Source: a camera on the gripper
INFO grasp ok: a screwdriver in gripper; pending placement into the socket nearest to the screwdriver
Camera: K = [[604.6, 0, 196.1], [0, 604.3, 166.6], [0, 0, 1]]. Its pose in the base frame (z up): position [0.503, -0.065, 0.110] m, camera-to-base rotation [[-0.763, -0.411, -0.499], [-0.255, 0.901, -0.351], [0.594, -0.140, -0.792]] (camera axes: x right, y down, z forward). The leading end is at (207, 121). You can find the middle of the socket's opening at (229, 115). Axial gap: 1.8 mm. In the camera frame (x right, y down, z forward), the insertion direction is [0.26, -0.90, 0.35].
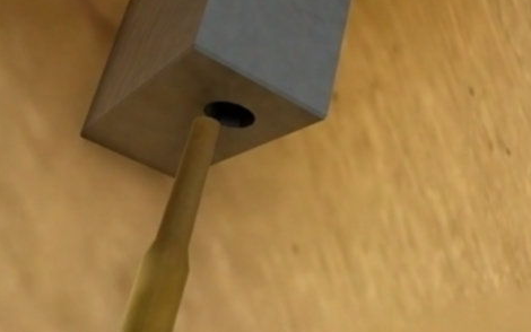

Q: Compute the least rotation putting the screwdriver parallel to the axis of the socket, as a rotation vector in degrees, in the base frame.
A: [4, 0, -2]

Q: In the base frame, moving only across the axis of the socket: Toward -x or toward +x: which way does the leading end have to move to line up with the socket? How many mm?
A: 2.1 mm -x

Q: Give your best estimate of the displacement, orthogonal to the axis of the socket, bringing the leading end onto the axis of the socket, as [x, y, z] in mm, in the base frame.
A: [-2.1, 0.0, 1.4]

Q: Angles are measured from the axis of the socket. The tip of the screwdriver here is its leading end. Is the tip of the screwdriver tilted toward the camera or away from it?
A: toward

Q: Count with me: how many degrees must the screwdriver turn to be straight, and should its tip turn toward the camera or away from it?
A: 5 degrees, away from the camera.

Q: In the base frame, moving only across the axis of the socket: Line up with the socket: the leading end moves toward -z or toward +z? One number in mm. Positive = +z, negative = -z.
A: 1.4

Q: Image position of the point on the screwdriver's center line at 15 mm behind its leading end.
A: (175, 229)

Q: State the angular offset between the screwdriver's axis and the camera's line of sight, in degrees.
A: 70

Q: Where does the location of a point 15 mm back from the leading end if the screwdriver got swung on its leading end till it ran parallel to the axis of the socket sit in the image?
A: (177, 227)

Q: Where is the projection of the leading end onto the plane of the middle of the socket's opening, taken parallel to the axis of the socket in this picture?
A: (210, 110)
